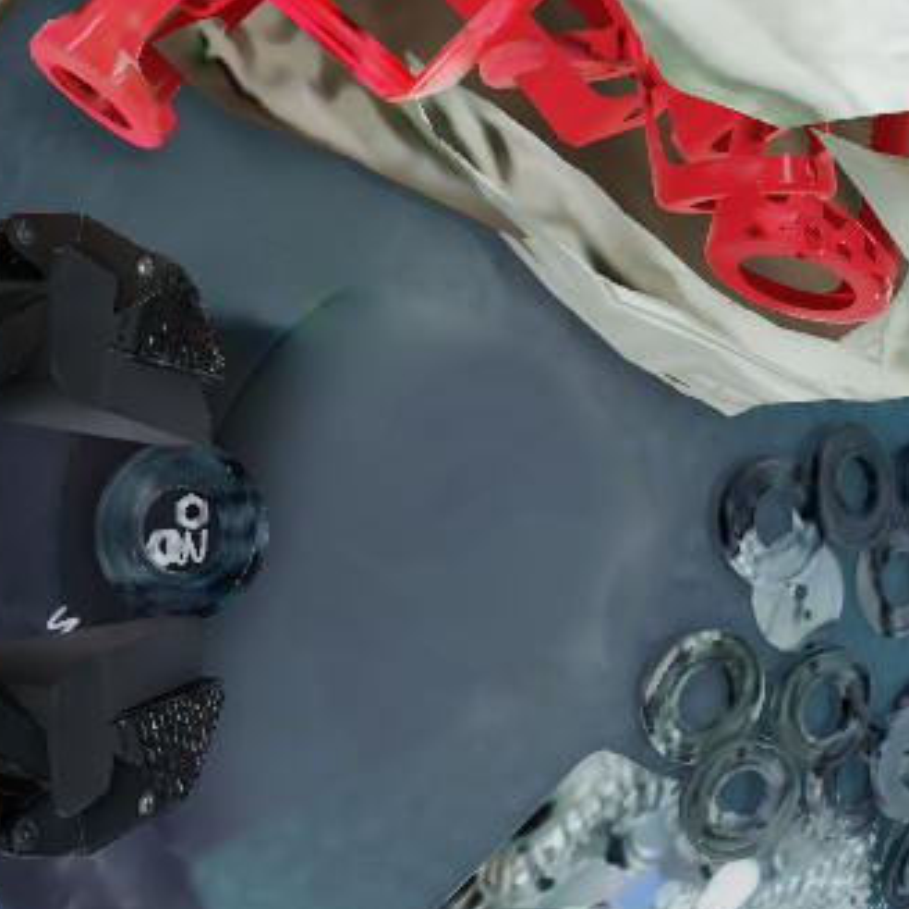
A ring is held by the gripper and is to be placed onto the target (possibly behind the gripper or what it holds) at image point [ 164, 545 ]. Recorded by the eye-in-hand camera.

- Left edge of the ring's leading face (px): (101, 530)

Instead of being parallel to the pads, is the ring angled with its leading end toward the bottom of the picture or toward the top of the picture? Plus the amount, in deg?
Can't tell exactly from this view: probably between 2° up and 27° down. I'd look again from closer, or from another side.
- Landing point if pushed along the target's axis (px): (184, 530)

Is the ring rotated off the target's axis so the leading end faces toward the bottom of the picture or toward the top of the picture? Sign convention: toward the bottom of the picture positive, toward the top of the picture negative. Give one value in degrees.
0

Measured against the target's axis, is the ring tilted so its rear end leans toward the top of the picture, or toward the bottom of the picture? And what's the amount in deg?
0°

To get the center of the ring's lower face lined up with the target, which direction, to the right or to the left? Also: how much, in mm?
Left, 5.8 mm

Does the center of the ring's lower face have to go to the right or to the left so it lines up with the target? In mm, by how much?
Left, 5.8 mm
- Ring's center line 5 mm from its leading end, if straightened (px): (180, 530)
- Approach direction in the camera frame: [-0.21, 0.02, 0.98]

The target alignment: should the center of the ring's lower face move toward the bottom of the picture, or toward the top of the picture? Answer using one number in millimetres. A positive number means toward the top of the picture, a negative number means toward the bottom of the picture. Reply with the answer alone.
-4.0
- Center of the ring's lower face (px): (183, 530)

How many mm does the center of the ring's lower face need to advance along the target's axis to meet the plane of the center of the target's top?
Unclear when looking along the axis: probably 0 to 21 mm. A look from the side would help.
